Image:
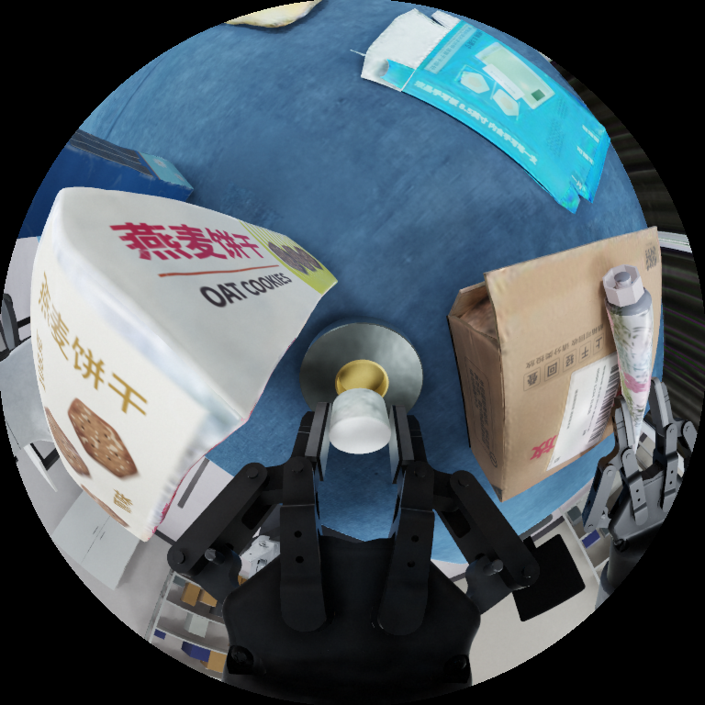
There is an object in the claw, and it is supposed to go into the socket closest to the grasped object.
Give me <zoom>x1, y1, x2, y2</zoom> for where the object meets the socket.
<zoom>270, 350, 400, 480</zoom>
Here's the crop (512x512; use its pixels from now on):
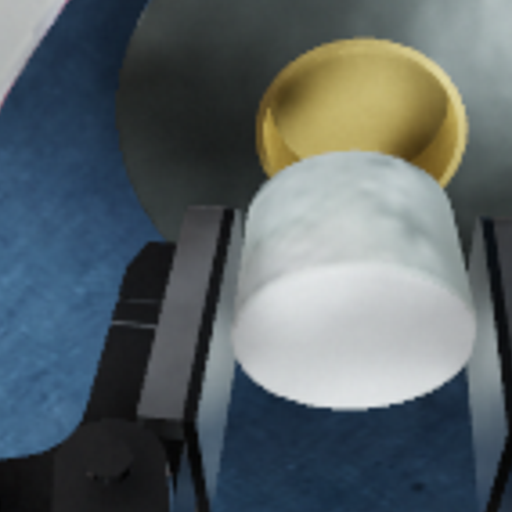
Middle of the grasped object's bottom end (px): (349, 222)
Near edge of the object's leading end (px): (346, 147)
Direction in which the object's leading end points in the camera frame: [-0.01, -0.57, 0.82]
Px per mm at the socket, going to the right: 5.7
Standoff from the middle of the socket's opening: 27.1 mm
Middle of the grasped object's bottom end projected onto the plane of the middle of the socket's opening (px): (347, 135)
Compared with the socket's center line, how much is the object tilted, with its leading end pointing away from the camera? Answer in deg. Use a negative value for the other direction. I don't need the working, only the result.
-13
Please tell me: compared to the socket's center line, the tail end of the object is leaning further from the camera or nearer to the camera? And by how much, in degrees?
Further, 13°
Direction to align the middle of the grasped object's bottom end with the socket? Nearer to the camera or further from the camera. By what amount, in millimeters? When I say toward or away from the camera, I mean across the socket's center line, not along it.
Further, 0.2 mm
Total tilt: 13°
